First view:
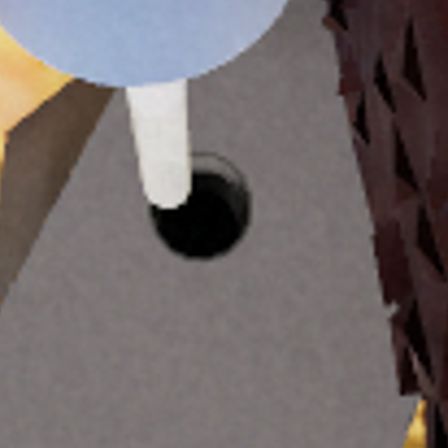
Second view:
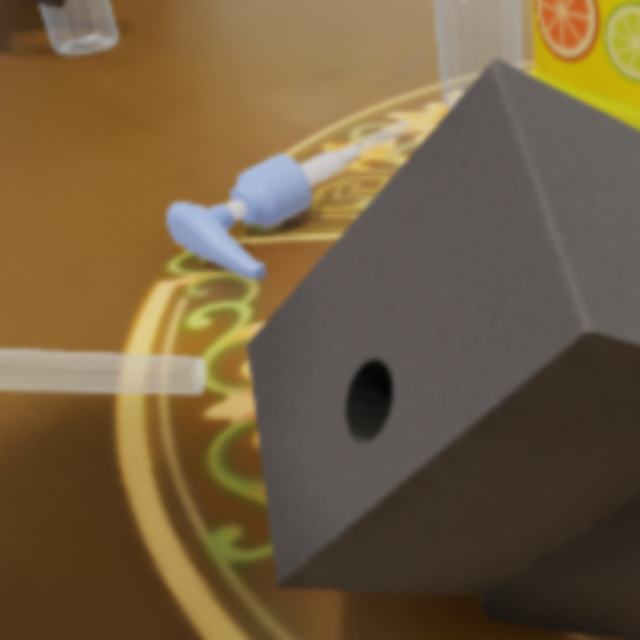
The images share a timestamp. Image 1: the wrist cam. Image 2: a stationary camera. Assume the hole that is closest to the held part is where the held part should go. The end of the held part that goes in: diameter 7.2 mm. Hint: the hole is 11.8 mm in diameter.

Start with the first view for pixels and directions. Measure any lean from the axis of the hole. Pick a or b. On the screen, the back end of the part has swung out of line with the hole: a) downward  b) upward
b
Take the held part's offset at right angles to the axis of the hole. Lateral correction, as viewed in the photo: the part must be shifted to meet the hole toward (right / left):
Right
